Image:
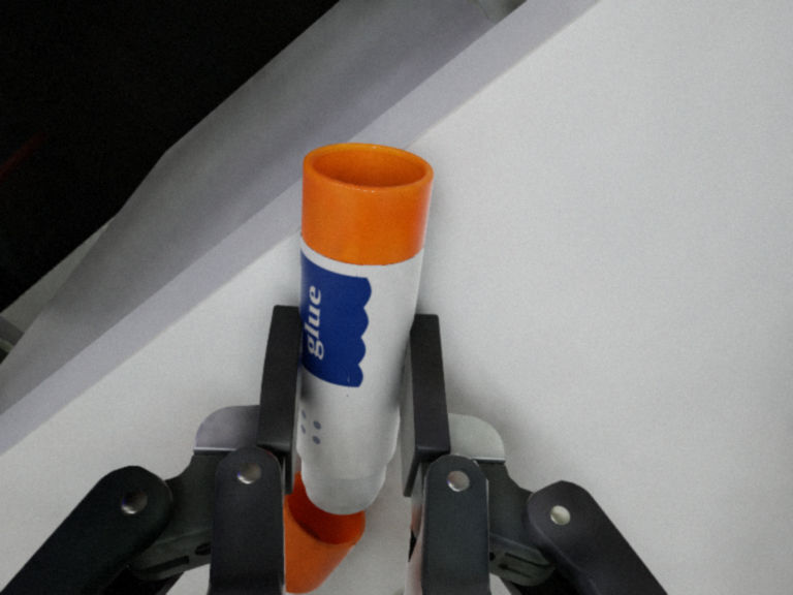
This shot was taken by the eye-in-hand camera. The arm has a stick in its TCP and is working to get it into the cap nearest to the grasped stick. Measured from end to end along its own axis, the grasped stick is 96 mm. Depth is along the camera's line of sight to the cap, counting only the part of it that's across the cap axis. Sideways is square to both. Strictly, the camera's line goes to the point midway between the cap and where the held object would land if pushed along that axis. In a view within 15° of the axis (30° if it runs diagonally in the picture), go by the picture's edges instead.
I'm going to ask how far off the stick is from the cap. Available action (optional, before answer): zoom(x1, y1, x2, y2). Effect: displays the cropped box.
zoom(230, 165, 660, 595)
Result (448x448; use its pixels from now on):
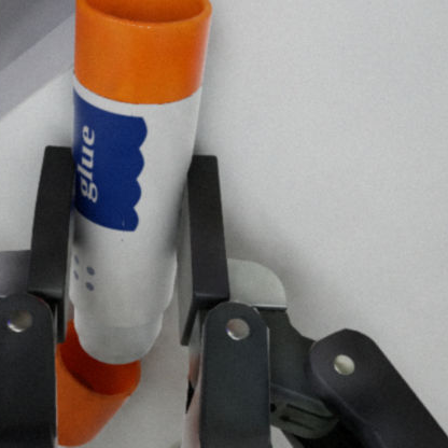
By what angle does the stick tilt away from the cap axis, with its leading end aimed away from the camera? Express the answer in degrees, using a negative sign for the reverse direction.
12
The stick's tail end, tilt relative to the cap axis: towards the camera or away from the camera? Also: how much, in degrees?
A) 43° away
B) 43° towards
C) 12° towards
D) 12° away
C
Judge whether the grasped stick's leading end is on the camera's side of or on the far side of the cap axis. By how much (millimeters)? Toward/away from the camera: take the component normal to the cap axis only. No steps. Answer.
0 mm
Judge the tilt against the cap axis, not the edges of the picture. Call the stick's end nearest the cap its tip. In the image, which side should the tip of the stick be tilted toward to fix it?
Left
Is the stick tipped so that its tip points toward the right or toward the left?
Its tip points toward the right.
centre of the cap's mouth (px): x=99, y=355
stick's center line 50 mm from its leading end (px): x=129, y=185
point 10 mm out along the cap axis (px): x=115, y=333
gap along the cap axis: 11 mm
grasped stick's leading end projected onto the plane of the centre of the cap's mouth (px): x=99, y=356
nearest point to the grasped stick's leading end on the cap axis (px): x=117, y=332
